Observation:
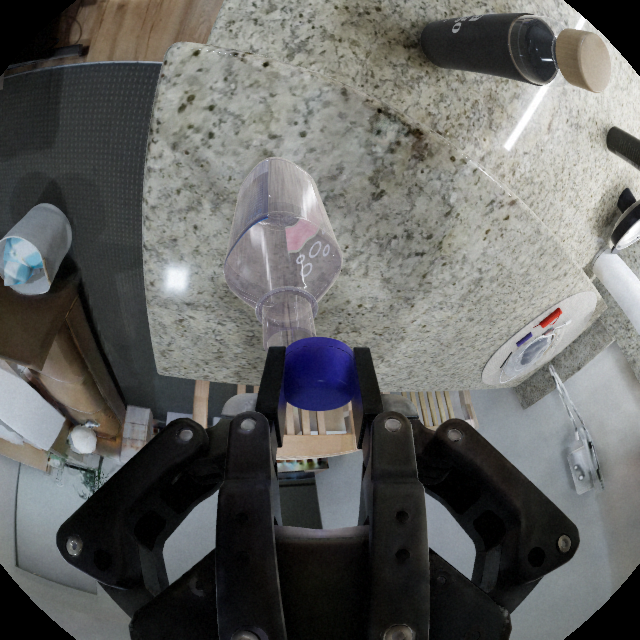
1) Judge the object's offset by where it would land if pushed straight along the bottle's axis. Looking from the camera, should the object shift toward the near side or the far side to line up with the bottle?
Far side
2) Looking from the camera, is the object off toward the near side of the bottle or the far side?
Near side
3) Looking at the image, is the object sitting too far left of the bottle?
No
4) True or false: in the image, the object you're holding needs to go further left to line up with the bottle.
True
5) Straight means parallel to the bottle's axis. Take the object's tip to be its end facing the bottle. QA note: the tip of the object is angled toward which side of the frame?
Right
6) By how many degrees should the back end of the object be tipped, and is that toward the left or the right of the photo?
9°, toward the right.
